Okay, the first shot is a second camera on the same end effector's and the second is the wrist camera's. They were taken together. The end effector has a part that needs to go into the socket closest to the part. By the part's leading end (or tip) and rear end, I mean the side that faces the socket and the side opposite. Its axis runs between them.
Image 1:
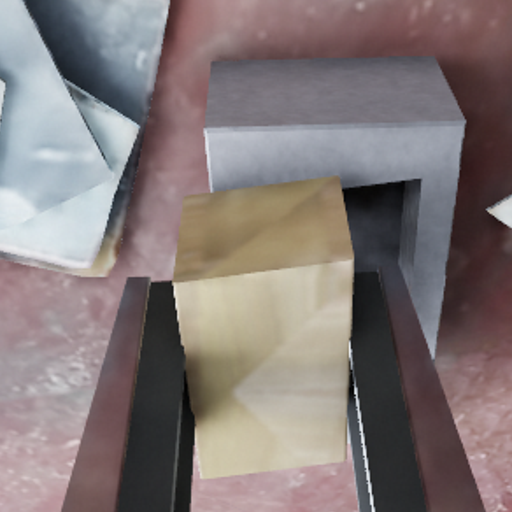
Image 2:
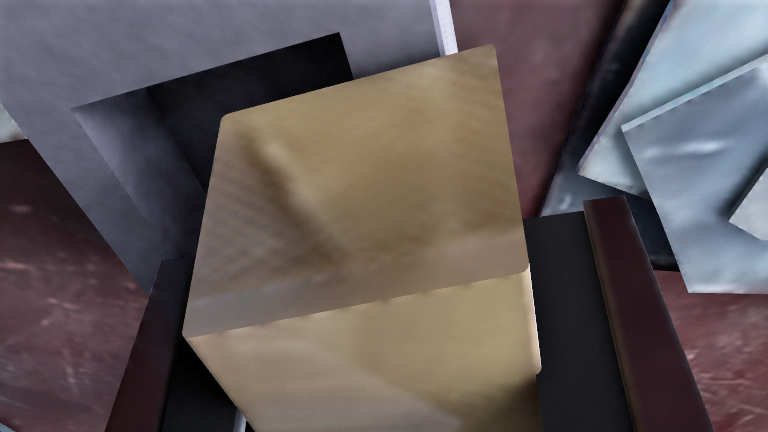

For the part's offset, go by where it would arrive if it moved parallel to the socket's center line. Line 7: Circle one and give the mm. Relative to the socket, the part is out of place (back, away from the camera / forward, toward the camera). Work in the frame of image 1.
Forward, toward the camera, 3.6 mm
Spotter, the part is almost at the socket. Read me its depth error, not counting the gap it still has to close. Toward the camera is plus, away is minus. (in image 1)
+3.6 mm
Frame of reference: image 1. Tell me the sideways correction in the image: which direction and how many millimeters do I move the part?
Right, 15.6 mm
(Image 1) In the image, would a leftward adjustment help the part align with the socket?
No
